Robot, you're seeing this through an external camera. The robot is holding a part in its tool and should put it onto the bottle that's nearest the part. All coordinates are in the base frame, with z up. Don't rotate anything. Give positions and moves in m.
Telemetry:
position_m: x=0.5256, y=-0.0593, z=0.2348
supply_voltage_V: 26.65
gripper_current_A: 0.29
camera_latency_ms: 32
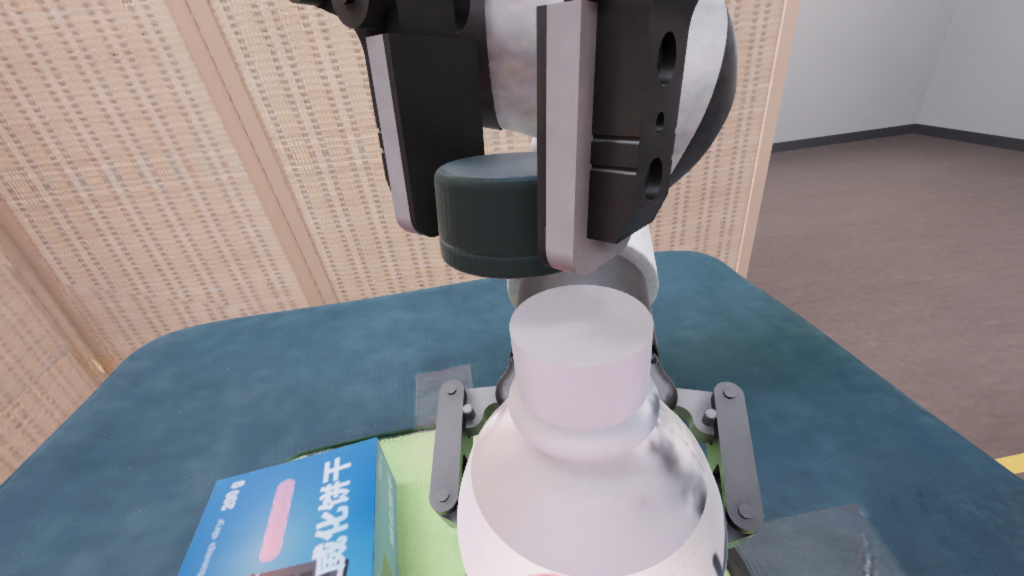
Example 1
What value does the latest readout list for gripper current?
0.29 A

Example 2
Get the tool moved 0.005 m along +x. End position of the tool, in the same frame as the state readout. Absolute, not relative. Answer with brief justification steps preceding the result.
Now at x=0.5256, y=-0.0593, z=0.2348
Move by x=0.0050, y=0.0000, z=0.0000
x: 0.5256 + 0.0050 = 0.5306
y: -0.0593 + 0.0000 = -0.0593
z: 0.2348 + 0.0000 = 0.2348
=> x=0.5306, y=-0.0593, z=0.2348

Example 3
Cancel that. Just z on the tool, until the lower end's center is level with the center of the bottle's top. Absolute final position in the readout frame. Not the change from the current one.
x=0.5256, y=-0.0593, z=0.2255
